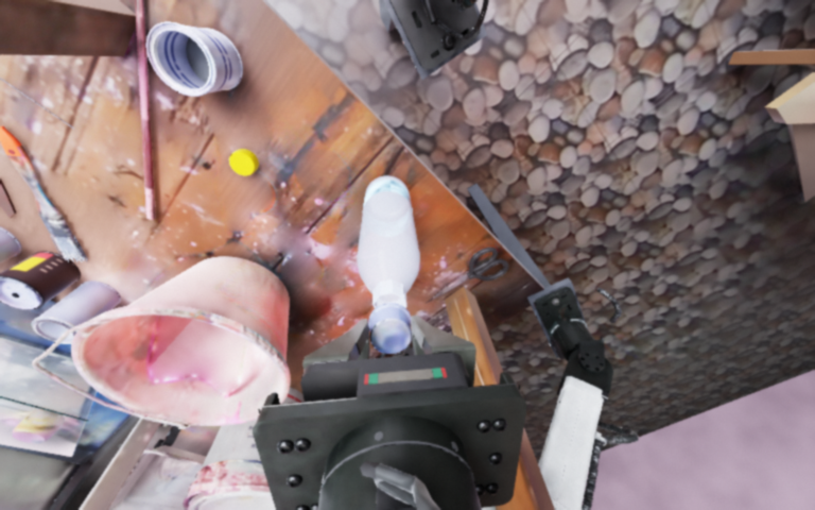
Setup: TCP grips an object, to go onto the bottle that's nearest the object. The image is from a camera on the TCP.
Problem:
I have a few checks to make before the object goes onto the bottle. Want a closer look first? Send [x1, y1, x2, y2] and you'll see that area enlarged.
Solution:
[330, 240, 440, 350]
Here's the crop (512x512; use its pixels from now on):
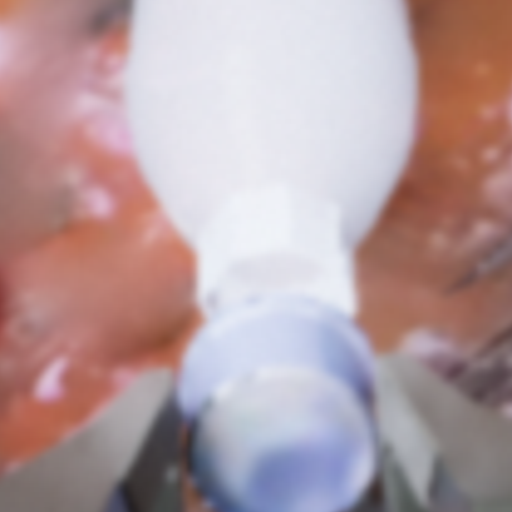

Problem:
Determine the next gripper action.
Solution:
Swing the object's tail end 14.1 deg away from the camera, pivoting on its leading end. Move the object 5.7 mm toward the camera. Then slide it straight on.
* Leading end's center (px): [279, 381]
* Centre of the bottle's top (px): [276, 303]
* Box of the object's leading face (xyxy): [179, 293, 377, 465]
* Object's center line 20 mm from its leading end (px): [282, 455]
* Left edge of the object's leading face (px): [179, 386]
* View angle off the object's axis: 32.9 deg
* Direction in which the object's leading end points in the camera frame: [-0.08, -0.34, 0.94]
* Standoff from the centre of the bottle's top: 12.4 mm
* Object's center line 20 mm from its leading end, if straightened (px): [281, 479]
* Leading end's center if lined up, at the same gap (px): [277, 357]
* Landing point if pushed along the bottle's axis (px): [278, 327]
